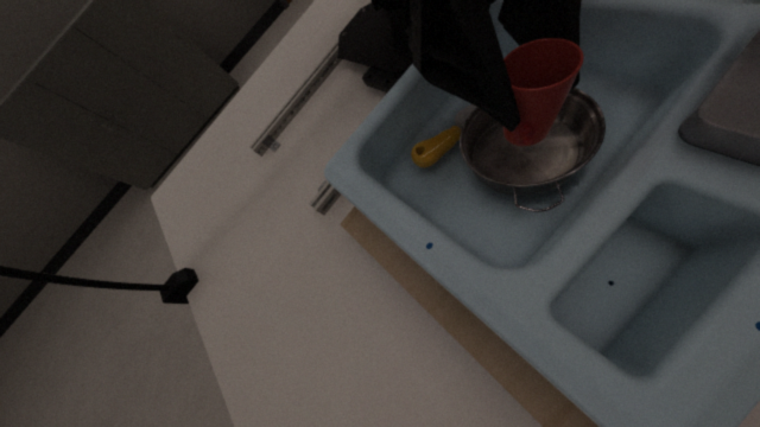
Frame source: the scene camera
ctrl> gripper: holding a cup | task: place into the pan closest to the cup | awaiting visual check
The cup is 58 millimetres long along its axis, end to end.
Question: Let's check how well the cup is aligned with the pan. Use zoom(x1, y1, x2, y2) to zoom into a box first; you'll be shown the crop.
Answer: zoom(410, 10, 680, 280)
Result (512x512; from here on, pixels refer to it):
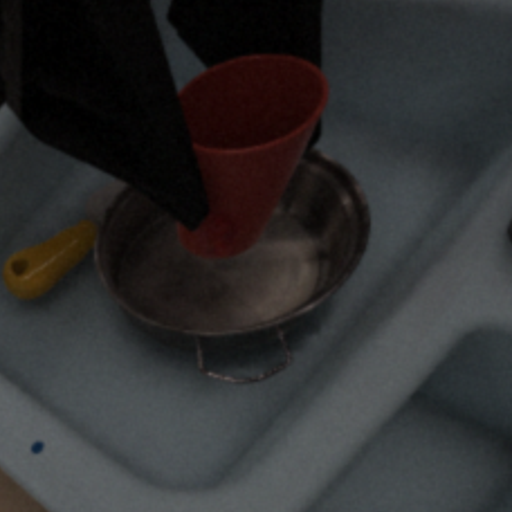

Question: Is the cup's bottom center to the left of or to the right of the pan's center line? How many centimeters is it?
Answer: 0.09 cm right

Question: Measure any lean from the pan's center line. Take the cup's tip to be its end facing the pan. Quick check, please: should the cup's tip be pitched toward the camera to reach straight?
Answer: No

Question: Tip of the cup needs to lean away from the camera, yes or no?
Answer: Yes

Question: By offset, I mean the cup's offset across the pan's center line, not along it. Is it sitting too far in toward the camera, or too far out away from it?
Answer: Too far in toward the camera

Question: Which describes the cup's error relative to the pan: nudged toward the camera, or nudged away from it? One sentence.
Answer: It's nudged toward the camera.
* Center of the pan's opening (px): (216, 230)
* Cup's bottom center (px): (218, 229)
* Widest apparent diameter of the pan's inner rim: 265 px
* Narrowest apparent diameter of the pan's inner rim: 185 px
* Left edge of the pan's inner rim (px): (100, 232)
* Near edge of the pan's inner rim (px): (200, 331)
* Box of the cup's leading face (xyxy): [177, 200, 263, 260]
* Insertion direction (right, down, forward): [0.40, 0.35, 0.84]
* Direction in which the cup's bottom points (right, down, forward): [0.37, 0.40, 0.84]
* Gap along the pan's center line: 0.29 cm
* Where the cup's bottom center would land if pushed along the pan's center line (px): (218, 233)
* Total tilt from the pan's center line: 3.3°
